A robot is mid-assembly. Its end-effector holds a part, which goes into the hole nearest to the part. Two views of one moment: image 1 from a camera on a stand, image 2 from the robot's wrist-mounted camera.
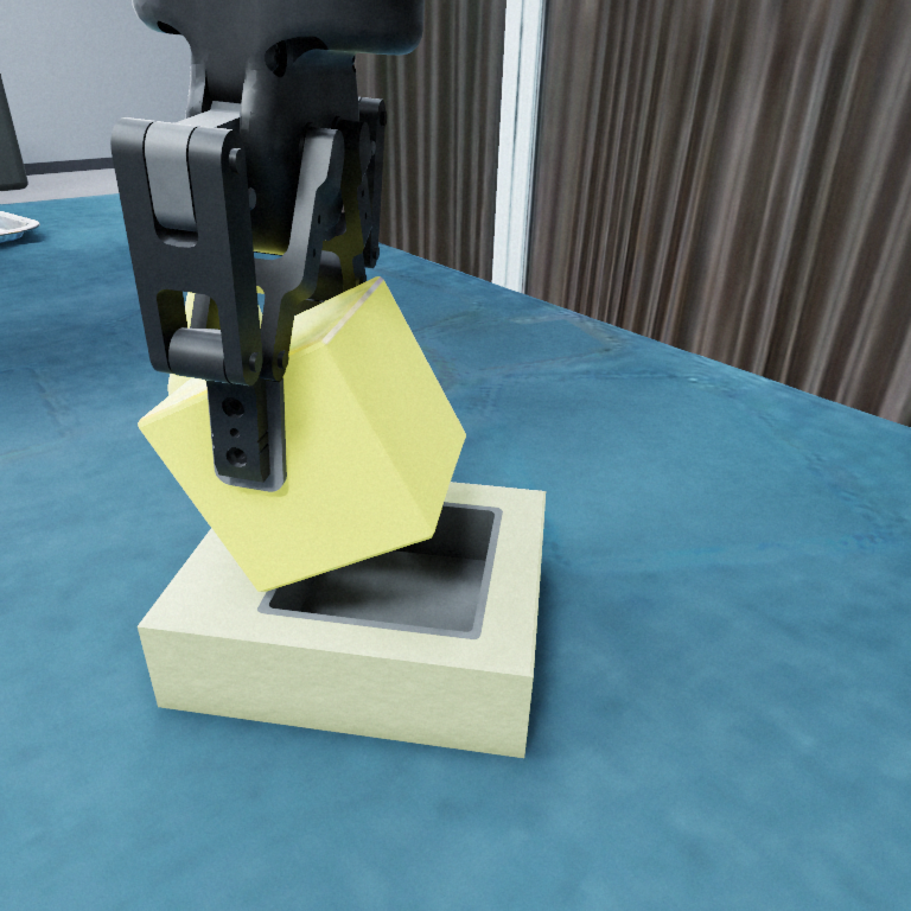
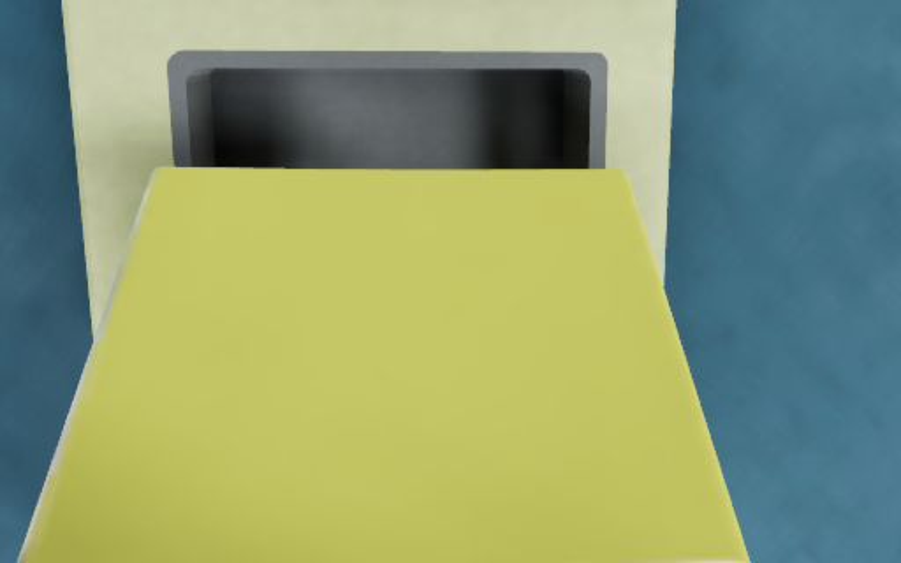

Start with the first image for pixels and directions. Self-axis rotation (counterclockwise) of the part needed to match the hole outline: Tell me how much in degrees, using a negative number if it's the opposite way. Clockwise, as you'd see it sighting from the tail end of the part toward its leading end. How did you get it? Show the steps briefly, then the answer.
Across its leading end, its midline runs from [294, 537] to [454, 481]
Matched to the hole, that would run from [294, 537] to [454, 481]
So it's rolled about 0°
=> 0
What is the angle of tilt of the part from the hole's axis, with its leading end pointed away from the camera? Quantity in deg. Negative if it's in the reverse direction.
-9
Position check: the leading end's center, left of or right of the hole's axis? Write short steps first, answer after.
Leading end at [371, 510], hole at [391, 554]
Gap along the axis ≈ 18.7 mm
Pushed straight in, it lands at [372, 551]
Its miss has a component of 19.0 px left
Scale that way ≈ 2.64 px/mm
Offset = 19.0 / 2.64 = 7.2 mm
=> left
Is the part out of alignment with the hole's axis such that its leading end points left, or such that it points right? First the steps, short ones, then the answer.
Leading end at [371, 510]
50 mm back along its center line: [301, 395]
If it were straight, that would be at [366, 387]
The difference has a component of 66.2 px left
At about 2.98 px/mm, that's 66.2 / 2.98 = 22.2 mm
Its tail end leans asin(22.2 / 50) = 26° that way, so its leading end points right
=> right
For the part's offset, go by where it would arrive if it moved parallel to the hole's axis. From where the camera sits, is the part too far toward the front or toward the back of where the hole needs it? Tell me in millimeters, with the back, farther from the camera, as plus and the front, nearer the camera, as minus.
+2.6 mm
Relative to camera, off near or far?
Far
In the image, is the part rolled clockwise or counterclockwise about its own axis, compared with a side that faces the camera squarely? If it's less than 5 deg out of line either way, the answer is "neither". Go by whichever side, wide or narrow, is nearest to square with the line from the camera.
clockwise
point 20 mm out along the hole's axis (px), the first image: [390, 511]
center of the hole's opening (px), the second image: [394, 262]
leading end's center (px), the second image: [393, 330]
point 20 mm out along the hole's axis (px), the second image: [396, 288]
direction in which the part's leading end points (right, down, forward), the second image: [-0.05, -0.66, 0.75]
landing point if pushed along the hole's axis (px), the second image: [391, 302]
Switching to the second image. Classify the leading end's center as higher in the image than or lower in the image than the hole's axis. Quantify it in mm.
lower, 7.6 mm
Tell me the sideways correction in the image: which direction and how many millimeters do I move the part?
Right, 0.7 mm
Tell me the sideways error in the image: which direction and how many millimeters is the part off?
Left, 0.7 mm
